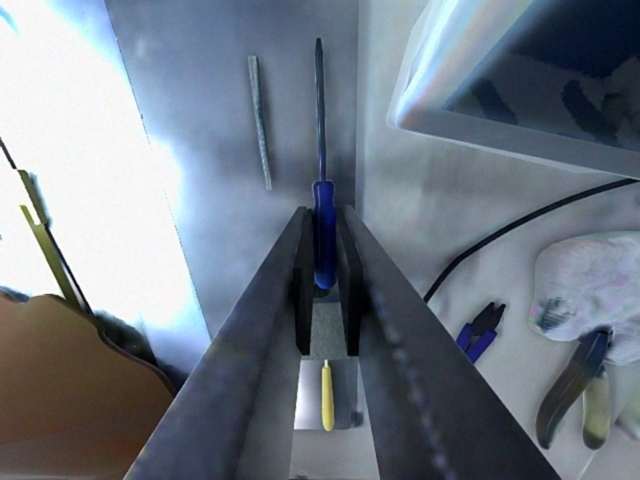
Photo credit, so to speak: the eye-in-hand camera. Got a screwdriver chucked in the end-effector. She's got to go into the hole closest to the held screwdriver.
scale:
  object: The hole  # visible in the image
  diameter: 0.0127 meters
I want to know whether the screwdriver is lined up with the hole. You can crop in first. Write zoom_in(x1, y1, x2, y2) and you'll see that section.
zoom_in(280, 200, 400, 320)
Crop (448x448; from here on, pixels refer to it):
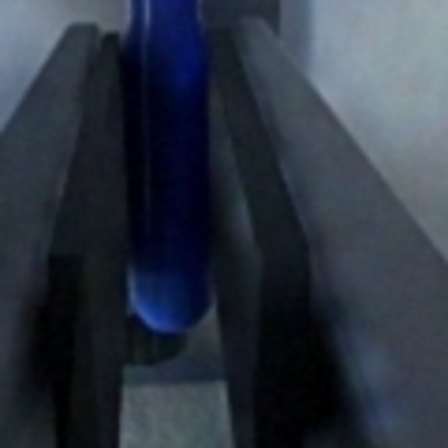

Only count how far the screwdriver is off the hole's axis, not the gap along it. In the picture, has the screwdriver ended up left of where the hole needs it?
No

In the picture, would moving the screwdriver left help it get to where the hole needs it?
Yes

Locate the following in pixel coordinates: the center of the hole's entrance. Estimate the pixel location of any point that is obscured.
(143, 338)

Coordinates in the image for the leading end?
(174, 315)

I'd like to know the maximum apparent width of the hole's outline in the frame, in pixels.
93 px

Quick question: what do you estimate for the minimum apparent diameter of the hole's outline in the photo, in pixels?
52 px

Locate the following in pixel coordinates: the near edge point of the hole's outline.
(143, 366)

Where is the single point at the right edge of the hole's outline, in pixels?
(189, 336)

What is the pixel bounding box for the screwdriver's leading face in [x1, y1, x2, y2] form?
[138, 296, 210, 336]

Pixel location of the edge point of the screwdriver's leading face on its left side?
(138, 316)

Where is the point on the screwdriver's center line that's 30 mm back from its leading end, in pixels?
(167, 101)

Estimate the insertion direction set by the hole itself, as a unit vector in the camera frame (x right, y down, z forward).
[0.04, 0.94, 0.33]

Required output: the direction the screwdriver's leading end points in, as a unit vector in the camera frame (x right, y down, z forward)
[0.04, 0.94, 0.35]

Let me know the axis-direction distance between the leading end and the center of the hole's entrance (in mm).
3.5 mm

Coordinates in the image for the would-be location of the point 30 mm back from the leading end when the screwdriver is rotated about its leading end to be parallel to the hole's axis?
(167, 100)

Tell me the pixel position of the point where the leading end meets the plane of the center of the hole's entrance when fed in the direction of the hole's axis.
(175, 337)
